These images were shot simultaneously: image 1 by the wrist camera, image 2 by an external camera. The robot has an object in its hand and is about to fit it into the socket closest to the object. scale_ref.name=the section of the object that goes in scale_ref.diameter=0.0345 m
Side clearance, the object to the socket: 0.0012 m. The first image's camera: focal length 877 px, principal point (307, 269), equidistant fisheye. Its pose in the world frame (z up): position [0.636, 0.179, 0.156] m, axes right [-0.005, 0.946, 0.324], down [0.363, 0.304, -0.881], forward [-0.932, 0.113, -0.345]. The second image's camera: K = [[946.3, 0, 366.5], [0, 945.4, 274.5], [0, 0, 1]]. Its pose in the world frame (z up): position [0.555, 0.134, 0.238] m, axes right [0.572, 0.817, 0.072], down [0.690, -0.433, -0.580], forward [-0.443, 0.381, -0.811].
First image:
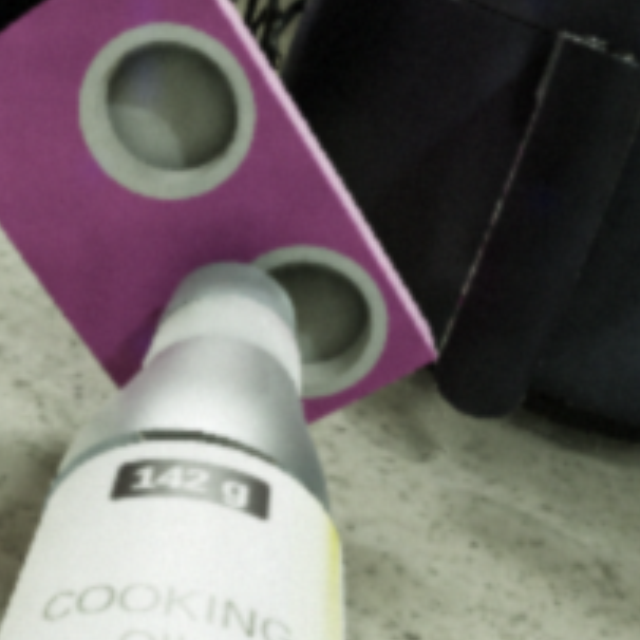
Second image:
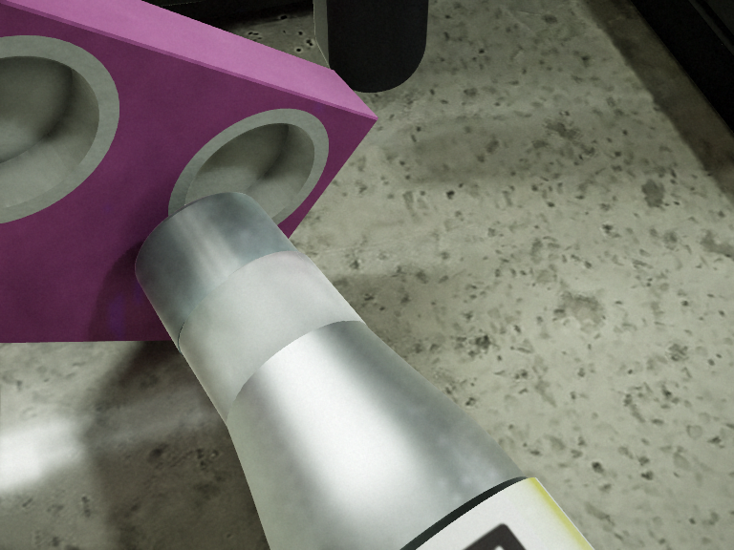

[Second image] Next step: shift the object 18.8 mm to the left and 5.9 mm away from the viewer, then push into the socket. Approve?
No. That move goes the wrong way. Swing the object's tail end 3° toward the viewer, pivoting on its leading end. Shift the object 18.8 mm to the right and 5.9 mm away from the viewer. Then push it straight in.

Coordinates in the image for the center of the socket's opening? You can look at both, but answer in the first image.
(304, 324)

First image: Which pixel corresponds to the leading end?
(231, 318)

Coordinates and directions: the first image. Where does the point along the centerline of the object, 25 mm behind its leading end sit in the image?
(222, 367)

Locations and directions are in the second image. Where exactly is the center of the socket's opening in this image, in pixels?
(251, 182)

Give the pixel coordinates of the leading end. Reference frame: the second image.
(197, 240)

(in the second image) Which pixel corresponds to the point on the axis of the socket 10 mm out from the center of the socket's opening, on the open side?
(273, 209)

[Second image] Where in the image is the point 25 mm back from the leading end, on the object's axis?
(253, 318)

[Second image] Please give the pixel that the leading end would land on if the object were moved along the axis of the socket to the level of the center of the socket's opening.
(180, 217)

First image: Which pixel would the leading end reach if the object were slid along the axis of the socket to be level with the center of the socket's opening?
(234, 305)

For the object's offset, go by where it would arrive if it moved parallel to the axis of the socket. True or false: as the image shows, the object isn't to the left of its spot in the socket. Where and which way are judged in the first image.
False

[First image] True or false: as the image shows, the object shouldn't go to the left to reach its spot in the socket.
True

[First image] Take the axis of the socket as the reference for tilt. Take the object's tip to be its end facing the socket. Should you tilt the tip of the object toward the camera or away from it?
away

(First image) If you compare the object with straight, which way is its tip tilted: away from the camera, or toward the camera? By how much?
Toward the camera, 3 degrees
